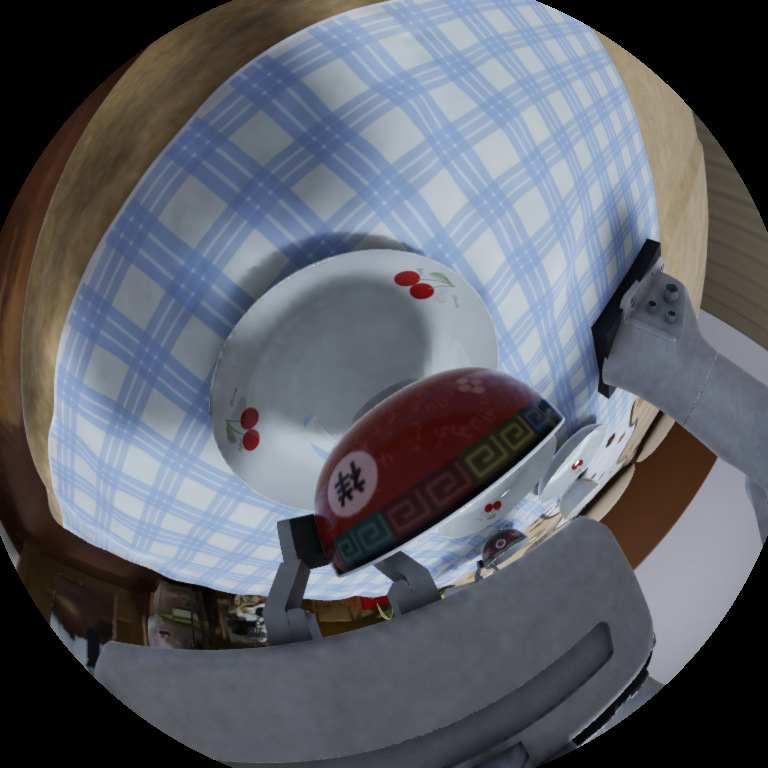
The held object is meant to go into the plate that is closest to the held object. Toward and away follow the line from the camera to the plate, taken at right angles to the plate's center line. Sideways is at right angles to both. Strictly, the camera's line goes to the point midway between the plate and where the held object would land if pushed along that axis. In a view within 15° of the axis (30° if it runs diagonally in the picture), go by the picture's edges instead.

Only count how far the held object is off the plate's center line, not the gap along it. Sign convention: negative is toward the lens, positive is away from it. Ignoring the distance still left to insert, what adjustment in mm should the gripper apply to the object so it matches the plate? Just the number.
23.2
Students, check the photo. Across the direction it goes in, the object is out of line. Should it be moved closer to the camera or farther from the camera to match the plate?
Farther
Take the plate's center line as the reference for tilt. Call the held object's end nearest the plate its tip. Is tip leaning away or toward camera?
toward
